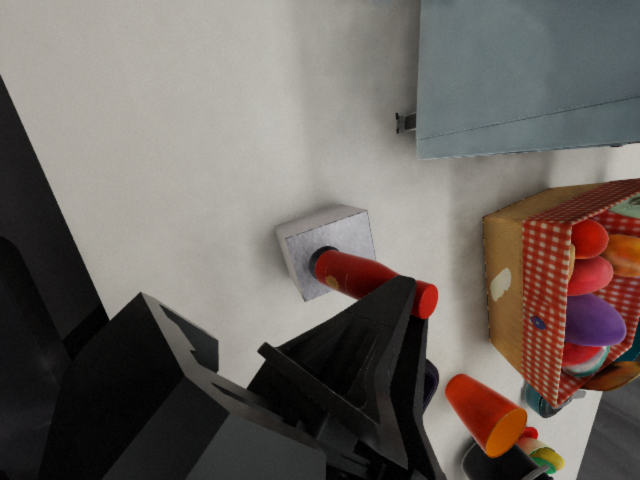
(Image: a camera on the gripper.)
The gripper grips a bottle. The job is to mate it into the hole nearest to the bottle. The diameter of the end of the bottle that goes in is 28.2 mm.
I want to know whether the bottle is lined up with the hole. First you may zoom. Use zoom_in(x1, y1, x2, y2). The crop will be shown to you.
zoom_in(290, 180, 490, 380)
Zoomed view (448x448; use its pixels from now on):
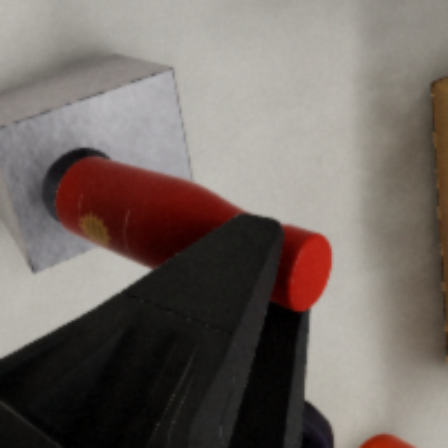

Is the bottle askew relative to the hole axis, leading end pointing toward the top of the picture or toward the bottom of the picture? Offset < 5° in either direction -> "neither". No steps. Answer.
neither

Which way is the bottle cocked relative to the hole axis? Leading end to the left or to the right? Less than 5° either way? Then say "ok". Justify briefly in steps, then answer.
Leading end at [85, 195]
50 mm back along its center line: [202, 237]
If it were straight, that would be at [156, 261]
The difference has a component of 52.1 px to the right
At about 3.32 px/mm, that's 52.1 / 3.32 = 15.7 mm
Its rear end leans asin(15.7 / 50) = 18° that way, so its leading end points to the left
Answer: left

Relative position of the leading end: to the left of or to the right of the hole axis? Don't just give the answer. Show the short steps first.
Leading end at [85, 195], hole at [81, 187]
Gap along the axis ≈ 9.2 mm
Pushed straight in, it lands at [75, 186]
Its miss has a component of 5.8 px to the left
Scale that way ≈ 2.6 px/mm
Offset = 5.8 / 2.6 = 2.2 mm
Answer: left

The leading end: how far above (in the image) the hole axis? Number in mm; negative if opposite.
0.7

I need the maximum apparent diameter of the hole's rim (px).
83

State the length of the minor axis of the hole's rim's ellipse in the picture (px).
72

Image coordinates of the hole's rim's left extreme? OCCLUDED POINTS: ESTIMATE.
[41, 192]
